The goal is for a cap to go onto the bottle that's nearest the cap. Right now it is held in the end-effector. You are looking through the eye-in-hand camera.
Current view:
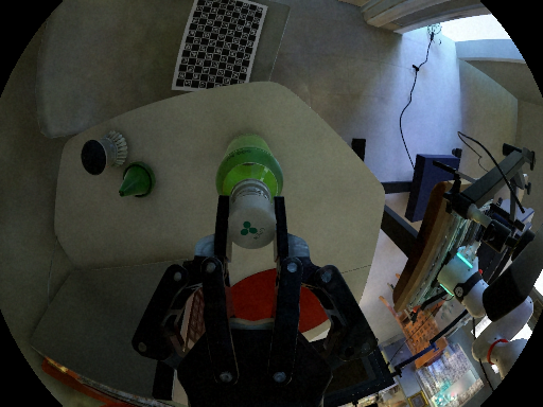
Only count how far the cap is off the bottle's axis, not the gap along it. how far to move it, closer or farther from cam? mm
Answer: farther, 2.2 mm
